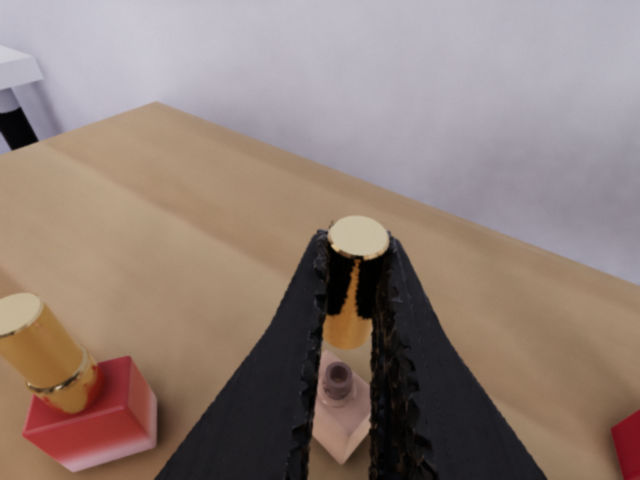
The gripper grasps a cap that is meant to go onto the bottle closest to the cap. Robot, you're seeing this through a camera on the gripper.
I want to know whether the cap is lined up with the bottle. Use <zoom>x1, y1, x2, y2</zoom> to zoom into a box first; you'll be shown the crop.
<zoom>220, 210, 440, 430</zoom>
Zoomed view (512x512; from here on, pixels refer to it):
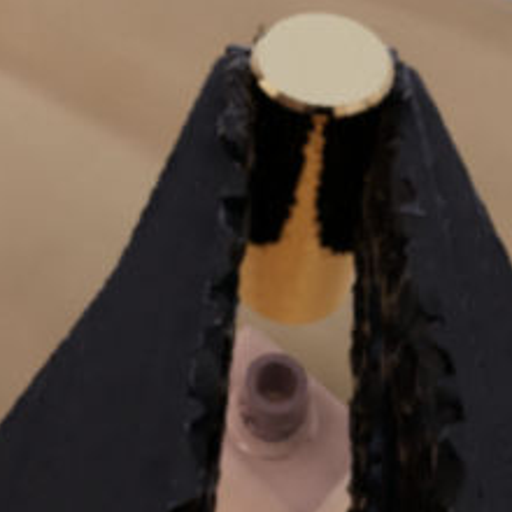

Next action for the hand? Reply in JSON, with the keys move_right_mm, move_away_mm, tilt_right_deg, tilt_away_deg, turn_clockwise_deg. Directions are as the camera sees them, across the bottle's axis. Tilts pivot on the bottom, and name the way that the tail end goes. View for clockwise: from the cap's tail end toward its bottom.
{"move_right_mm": 0.2, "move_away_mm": -0.8, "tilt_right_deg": 0, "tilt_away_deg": 4, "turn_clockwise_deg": 0}
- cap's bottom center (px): (291, 268)
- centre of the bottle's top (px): (276, 382)
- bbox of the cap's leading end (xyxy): [231, 218, 351, 324]
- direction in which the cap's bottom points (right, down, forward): [-0.03, 0.70, 0.71]
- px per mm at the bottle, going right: 6.5
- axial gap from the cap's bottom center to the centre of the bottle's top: 29 mm
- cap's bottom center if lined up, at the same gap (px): (291, 274)
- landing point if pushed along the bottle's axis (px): (276, 377)
